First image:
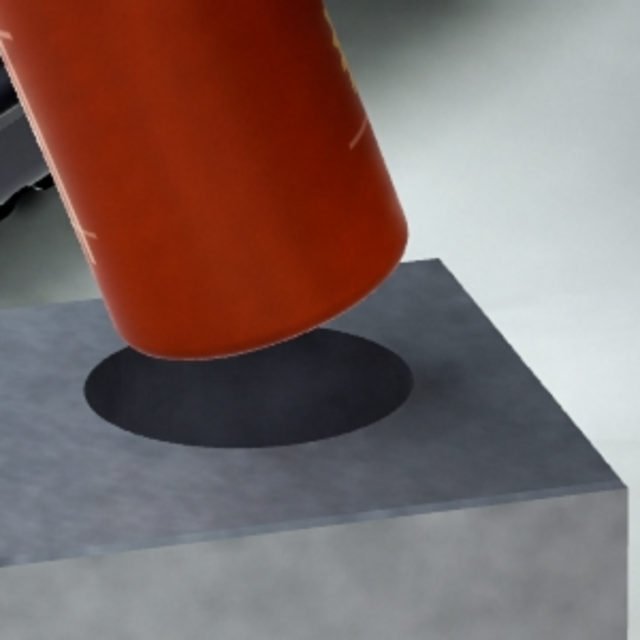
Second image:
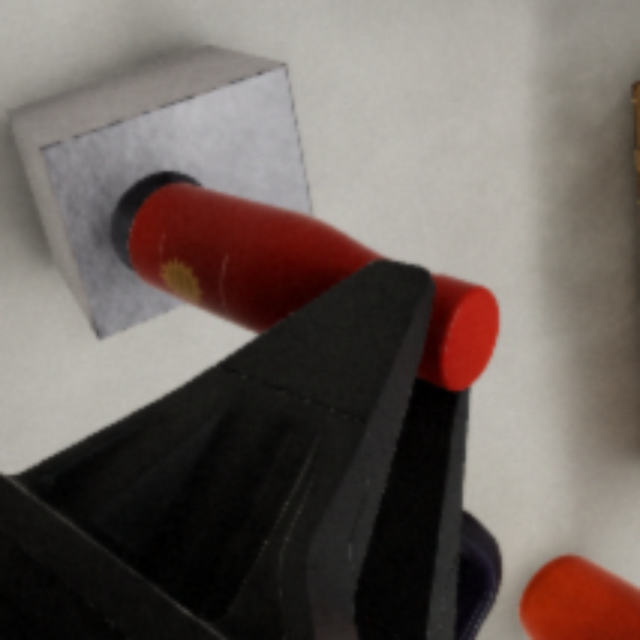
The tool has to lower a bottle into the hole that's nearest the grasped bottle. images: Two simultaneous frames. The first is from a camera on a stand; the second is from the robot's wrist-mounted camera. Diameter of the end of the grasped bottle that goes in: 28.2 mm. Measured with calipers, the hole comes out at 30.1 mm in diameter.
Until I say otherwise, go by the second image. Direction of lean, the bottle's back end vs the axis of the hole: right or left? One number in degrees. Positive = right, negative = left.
18
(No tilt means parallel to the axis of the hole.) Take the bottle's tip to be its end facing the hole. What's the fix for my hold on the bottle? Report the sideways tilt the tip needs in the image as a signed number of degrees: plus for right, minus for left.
18°
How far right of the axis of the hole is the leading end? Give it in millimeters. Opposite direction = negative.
-2.2
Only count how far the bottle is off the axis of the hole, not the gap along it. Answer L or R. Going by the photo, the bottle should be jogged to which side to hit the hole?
R
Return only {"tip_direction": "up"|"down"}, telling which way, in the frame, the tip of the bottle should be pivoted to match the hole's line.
{"tip_direction": "up"}
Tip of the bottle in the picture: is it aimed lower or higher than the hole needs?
lower
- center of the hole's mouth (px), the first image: (248, 383)
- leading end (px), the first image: (269, 292)
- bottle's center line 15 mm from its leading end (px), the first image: (212, 149)
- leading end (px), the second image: (168, 235)
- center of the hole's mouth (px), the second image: (163, 224)
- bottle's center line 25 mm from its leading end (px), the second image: (237, 260)
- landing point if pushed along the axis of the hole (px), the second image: (155, 223)
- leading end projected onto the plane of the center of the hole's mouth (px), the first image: (272, 386)
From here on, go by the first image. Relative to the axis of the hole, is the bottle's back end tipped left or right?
left
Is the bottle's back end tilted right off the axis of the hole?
no
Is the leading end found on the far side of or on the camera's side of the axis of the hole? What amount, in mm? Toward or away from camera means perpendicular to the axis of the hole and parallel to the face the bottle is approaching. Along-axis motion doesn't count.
0.8 mm to the camera's side
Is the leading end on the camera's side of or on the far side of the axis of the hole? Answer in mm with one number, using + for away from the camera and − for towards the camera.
-0.8
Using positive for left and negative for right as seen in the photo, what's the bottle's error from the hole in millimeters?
-2.2 mm
